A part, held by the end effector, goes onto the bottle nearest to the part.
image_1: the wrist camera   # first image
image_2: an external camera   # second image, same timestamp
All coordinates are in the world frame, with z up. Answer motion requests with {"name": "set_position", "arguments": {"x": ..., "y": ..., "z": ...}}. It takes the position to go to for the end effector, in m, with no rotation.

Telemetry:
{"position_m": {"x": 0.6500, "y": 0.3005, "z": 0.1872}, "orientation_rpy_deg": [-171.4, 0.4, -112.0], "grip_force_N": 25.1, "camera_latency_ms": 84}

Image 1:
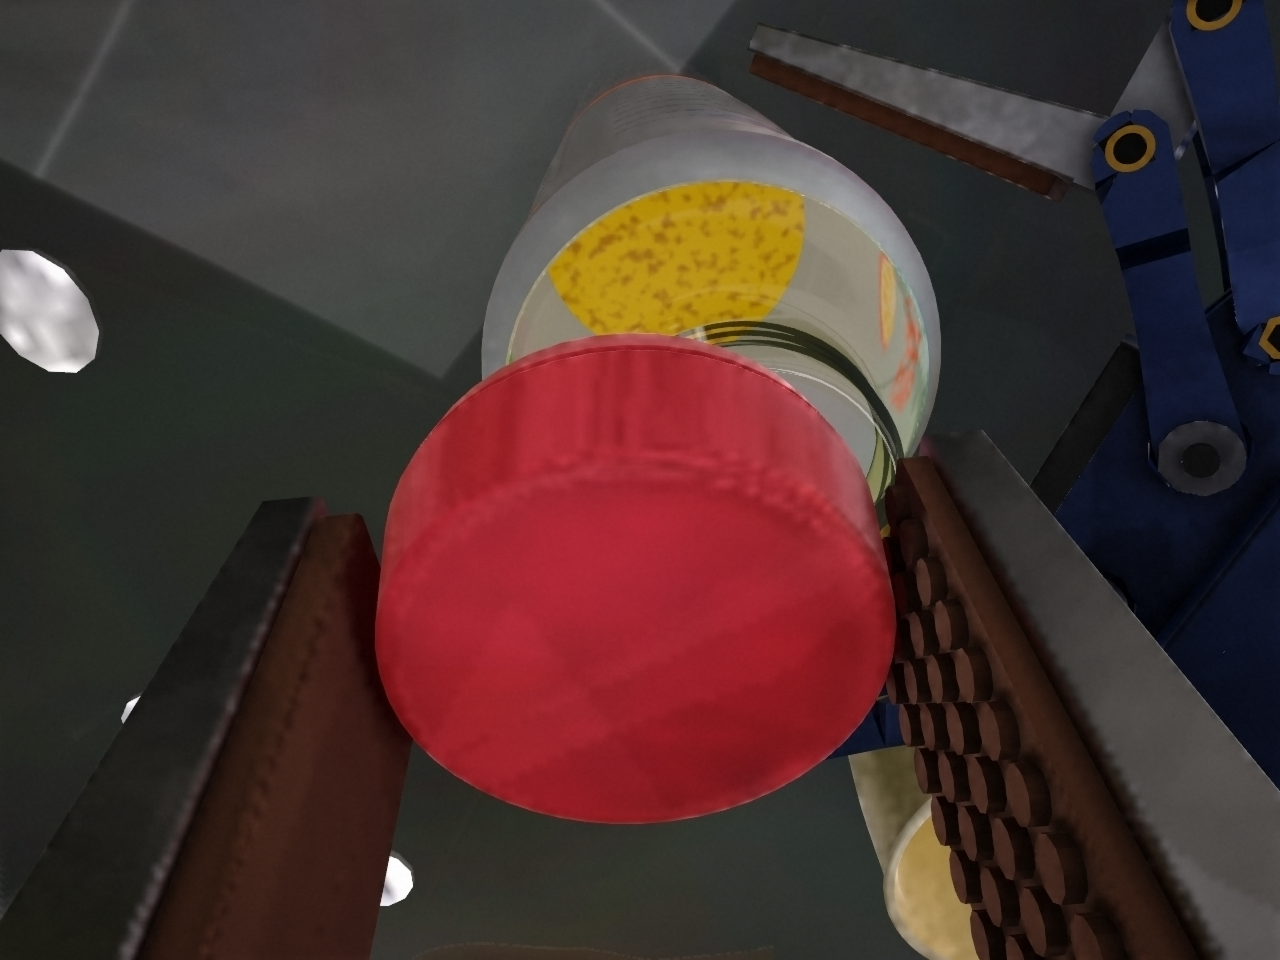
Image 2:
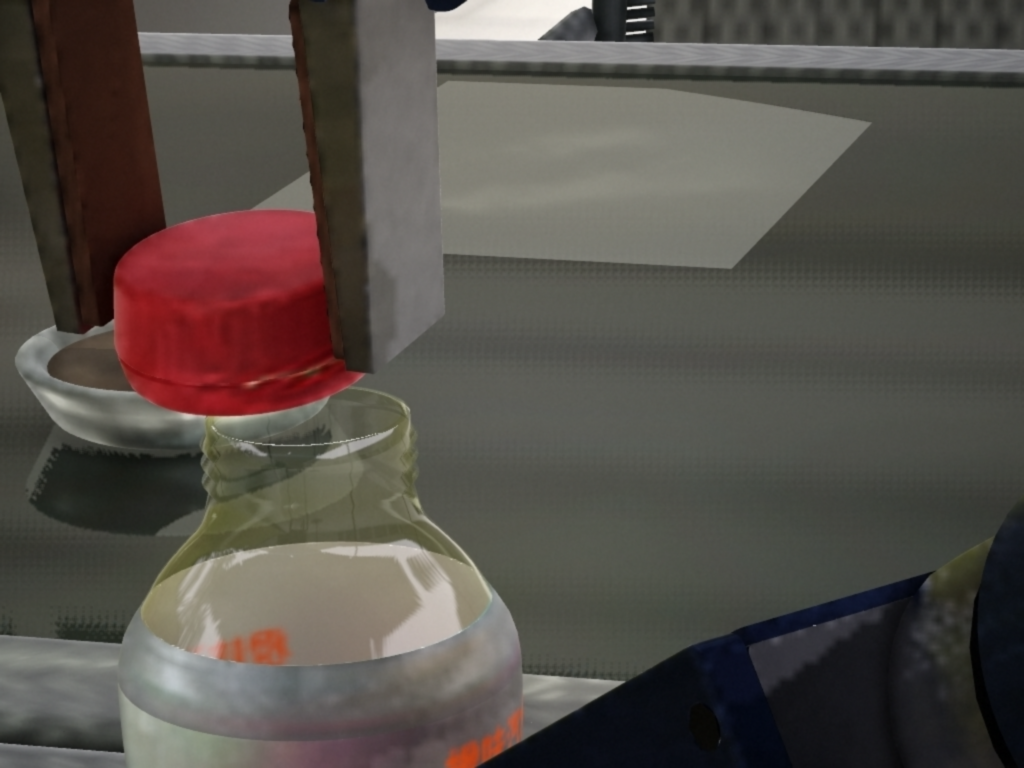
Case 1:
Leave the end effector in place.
{"name": "set_position", "arguments": {"x": 0.6500, "y": 0.3005, "z": 0.1872}}
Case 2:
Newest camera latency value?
84 ms
